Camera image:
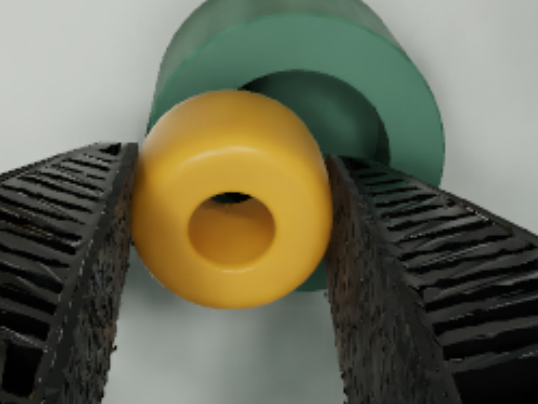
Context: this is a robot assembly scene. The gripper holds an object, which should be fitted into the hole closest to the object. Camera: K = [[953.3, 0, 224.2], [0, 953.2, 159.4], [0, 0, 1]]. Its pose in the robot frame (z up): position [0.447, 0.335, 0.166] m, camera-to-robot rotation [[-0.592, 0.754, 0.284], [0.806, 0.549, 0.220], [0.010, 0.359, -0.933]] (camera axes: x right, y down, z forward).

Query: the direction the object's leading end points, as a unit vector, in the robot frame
[-0.07, -0.05, -1.00]

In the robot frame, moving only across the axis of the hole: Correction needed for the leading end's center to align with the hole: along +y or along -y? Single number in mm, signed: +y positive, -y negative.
8

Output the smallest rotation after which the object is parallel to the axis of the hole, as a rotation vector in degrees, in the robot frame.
[3, -4, 0]

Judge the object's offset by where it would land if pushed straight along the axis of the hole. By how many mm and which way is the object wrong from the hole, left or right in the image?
10 mm left

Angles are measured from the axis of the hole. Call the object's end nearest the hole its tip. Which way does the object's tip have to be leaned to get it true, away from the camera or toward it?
Away
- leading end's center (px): (229, 168)
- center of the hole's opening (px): (294, 162)
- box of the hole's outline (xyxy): [199, 70, 389, 247]
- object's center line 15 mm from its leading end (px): (231, 217)
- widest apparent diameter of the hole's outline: 191 px
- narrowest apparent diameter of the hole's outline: 176 px
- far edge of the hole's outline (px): (304, 247)
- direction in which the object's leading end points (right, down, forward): [-0.01, -0.44, 0.90]
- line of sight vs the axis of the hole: 22°
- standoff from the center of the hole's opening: 1 mm
